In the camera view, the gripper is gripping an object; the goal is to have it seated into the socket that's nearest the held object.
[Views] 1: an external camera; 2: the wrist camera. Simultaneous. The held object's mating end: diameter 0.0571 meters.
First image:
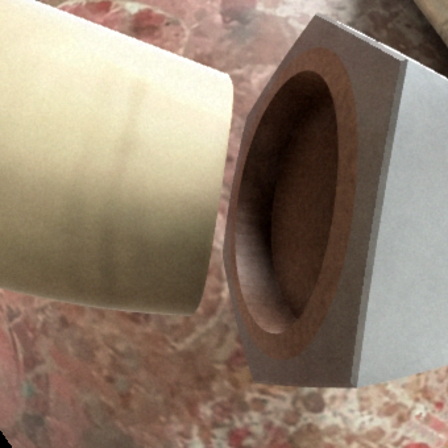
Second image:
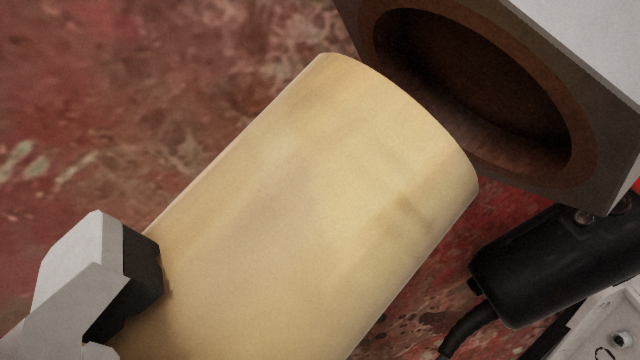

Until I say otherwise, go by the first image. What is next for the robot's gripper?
Move the object 2 mm toward the top of the picture and 11 mm toward the viewer. Then push it straight in.
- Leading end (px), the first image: x=199, y=193
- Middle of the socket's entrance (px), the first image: x=270, y=197
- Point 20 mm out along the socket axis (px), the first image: x=183, y=179
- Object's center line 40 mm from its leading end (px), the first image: x=44, y=153
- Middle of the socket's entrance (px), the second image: x=460, y=99
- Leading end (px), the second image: x=394, y=127
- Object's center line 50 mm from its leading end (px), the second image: x=271, y=264
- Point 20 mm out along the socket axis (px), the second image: x=409, y=157
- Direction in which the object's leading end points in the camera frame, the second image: [0.67, -0.74, 0.06]
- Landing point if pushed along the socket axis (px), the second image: x=428, y=88
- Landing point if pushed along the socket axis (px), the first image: x=254, y=203

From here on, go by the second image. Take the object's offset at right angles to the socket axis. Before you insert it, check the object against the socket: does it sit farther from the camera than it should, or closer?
Farther

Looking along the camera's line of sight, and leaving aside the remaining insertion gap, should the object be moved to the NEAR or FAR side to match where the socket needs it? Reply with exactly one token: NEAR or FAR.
NEAR
